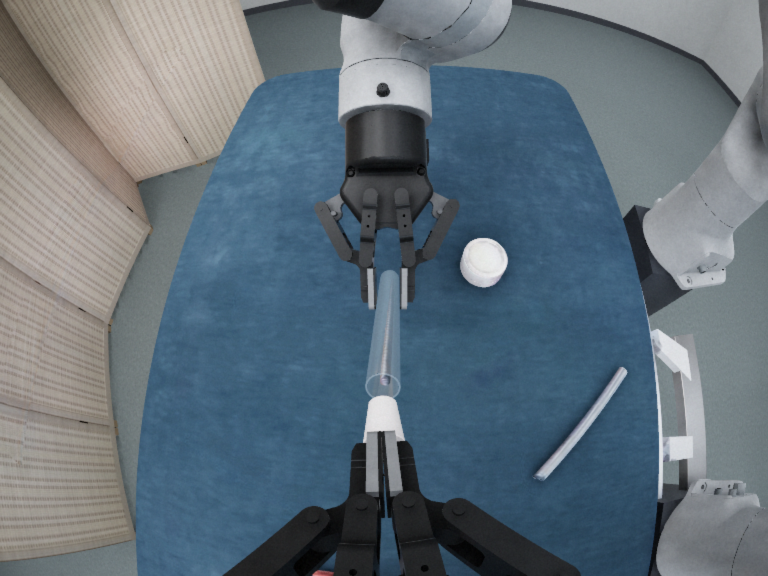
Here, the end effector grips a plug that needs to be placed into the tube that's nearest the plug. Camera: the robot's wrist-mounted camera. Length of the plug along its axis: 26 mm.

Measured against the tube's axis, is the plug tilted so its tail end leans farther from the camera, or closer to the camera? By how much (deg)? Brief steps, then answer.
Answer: If it were straight, the plug would be seen about 40° from end-on
It's seen about 55° from end-on
Its tail end leans 55 - 40 = 15° farther from the camera, so its leading end points closer to the camera
So: 15° farther

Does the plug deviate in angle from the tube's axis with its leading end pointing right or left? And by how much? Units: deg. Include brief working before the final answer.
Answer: Leading end at (382, 403)
10 mm back along its center line: (383, 418)
If it were straight, that would be at (381, 415)
The difference has a component of 1.4 px right
At about 1.92 px/mm, that's 1.4 / 1.92 = 0.7 mm
Its tail end leans asin(0.7 / 10) = 4° that way, so its leading end points left
So: 4° left

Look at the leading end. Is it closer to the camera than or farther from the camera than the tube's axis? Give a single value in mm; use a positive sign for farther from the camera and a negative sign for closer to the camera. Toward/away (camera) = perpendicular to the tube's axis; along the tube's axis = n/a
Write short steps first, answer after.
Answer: Leading end at (382, 403), tube at (382, 387)
Gap along the axis ≈ 19.2 mm
Pushed straight in, it lands at (383, 382)
Its miss has a component of 5.4 px closer to the camera
Scale that way ≈ 1.33 px/mm
Offset = 5.4 / 1.33 = 4.1 mm
So: -4.1

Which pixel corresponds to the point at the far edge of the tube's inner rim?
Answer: (382, 399)

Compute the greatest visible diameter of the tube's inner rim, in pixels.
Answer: 31

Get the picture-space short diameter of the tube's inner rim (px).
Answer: 24

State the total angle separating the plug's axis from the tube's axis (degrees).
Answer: 15
